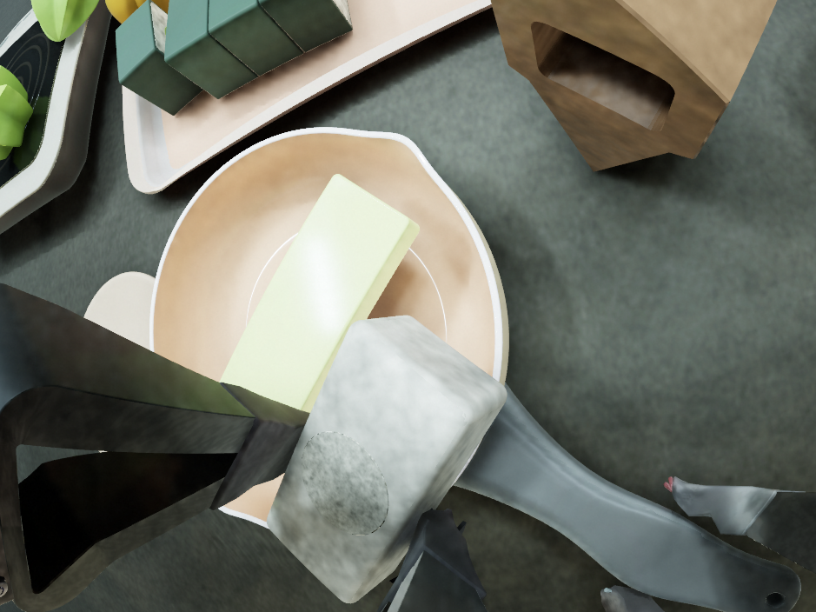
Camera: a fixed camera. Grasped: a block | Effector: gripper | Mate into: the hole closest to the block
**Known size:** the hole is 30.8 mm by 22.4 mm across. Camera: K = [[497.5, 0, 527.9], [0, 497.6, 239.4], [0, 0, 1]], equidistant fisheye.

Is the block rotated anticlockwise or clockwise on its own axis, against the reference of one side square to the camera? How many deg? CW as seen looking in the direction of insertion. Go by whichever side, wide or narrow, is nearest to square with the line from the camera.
21° anticlockwise

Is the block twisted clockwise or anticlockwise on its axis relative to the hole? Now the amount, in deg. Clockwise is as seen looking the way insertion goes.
8° anticlockwise

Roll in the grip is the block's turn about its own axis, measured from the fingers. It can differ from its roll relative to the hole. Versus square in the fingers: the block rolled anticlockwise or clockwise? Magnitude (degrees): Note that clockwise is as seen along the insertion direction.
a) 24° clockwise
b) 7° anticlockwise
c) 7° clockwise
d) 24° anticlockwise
b

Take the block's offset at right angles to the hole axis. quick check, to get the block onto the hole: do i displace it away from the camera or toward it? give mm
toward the camera, 4.5 mm

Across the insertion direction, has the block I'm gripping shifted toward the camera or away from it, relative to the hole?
It has shifted away from the camera.

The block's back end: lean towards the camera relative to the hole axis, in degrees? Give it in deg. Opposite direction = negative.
-12

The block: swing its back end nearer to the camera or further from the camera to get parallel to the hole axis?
Nearer
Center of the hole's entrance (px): [599, 78]
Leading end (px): [435, 354]
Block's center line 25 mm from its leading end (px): [384, 447]
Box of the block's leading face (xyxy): [351, 310, 514, 413]
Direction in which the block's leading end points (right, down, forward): [0.50, -0.86, -0.10]

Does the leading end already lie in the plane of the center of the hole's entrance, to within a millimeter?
No
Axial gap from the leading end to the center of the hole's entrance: 63.4 mm
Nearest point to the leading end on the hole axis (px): [428, 355]
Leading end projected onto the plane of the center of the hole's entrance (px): [599, 89]
